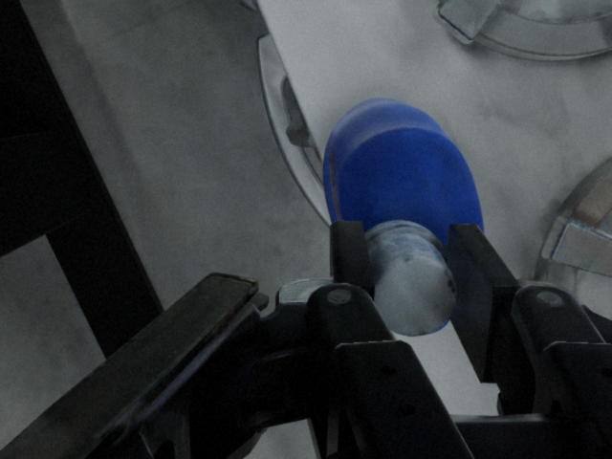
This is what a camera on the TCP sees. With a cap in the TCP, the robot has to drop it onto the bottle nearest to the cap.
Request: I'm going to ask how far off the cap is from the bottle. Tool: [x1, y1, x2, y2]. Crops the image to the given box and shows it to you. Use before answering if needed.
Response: [290, 140, 510, 360]
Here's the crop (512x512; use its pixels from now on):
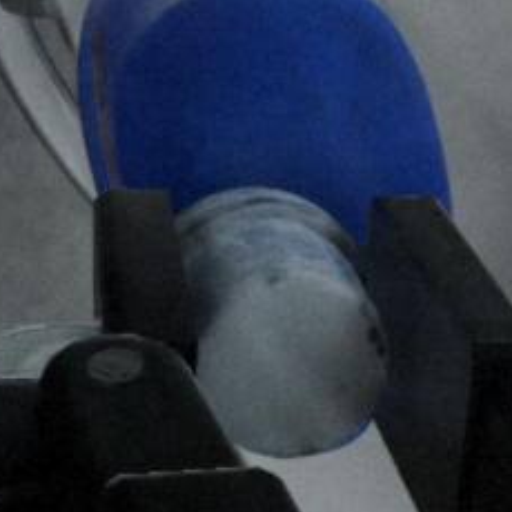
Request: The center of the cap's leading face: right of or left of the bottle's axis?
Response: left
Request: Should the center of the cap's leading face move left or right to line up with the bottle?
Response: right
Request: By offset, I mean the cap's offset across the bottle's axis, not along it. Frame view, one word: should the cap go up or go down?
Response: up
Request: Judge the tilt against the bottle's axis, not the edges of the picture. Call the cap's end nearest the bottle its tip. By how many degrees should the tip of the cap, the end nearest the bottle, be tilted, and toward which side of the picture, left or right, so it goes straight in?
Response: 4° to the right
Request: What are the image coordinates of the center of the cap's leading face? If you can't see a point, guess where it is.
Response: (249, 299)
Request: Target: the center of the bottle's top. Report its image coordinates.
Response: (311, 260)
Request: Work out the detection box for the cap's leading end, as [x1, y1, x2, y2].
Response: [133, 186, 363, 409]
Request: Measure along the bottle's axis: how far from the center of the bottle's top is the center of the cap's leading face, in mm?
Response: 5.8 mm
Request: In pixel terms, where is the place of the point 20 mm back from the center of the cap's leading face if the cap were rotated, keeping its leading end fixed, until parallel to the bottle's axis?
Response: (269, 350)
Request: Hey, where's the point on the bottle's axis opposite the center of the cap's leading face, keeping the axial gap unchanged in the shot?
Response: (318, 272)
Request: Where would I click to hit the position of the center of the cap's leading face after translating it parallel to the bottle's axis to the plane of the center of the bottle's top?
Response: (244, 287)
